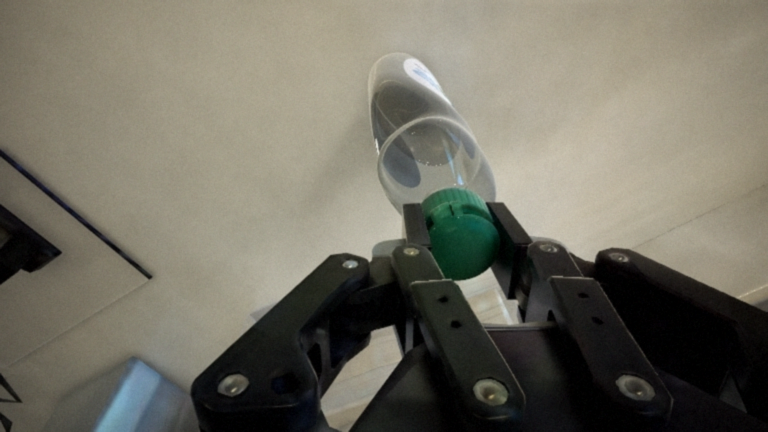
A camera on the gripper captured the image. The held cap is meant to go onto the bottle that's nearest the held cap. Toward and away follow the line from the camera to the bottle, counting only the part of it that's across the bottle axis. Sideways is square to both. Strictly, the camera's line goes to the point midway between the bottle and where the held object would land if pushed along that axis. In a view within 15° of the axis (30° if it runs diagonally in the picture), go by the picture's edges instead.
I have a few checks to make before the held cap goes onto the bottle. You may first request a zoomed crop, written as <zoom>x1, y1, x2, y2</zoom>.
<zoom>370, 140, 530, 300</zoom>
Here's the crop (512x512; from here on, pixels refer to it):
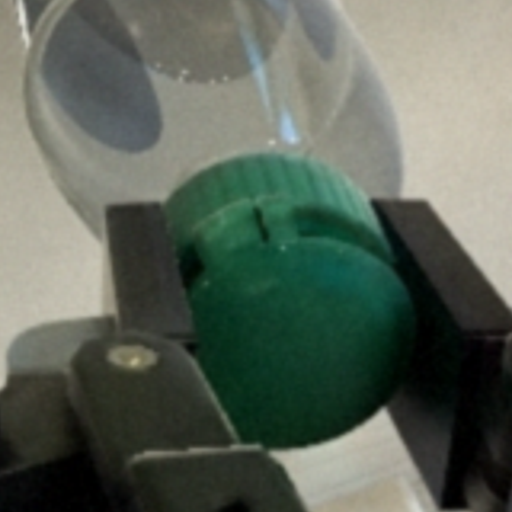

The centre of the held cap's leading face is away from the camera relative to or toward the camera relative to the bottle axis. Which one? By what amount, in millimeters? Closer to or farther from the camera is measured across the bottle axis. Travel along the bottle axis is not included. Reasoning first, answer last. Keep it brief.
Leading end at (259,257), bottle at (245,220)
Gap along the axis ≈ 18.2 mm
Pushed straight on, it lands at (236,189)
Its miss has a component of 32.1 px toward the camera
Scale that way ≈ 6.32 px/mm
Offset = 32.1 / 6.32 = 5.1 mm
=> Toward, 5.1 mm

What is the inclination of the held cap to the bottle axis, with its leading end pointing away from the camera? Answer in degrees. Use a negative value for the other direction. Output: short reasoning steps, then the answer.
If it were straight, the held cap would be seen about 32° from end-on
It's seen about 33° from end-on
Its back end leans 33 - 32 = 1° away from the camera, so its leading end points toward the camera
=> -1
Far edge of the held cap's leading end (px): (290,348)
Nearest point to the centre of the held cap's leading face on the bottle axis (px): (269,290)
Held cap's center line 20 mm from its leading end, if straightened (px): (290,347)
